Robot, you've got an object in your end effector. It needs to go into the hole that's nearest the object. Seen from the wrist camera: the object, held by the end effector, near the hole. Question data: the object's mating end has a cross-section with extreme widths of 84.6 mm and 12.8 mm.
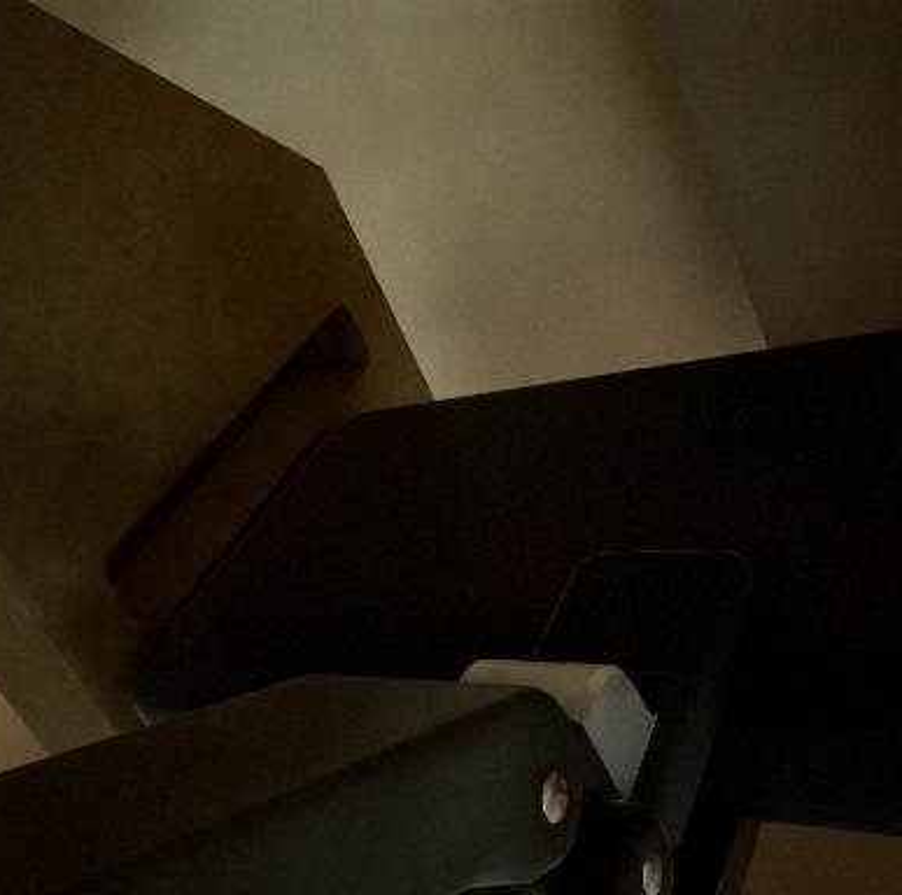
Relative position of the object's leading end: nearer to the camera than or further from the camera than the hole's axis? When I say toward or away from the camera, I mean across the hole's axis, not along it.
Nearer

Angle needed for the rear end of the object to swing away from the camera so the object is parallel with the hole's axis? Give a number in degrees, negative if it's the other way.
1

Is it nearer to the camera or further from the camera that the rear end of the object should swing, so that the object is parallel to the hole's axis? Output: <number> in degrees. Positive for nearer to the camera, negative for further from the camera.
-1

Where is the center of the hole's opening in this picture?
(257, 450)

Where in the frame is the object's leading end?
(254, 559)

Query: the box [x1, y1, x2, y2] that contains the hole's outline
[108, 312, 367, 619]

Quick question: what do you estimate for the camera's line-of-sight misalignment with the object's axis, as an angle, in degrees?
45

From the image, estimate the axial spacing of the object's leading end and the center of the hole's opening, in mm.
3.0

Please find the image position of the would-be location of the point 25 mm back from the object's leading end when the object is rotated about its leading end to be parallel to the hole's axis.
(356, 556)

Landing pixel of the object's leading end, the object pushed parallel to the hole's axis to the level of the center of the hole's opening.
(243, 559)
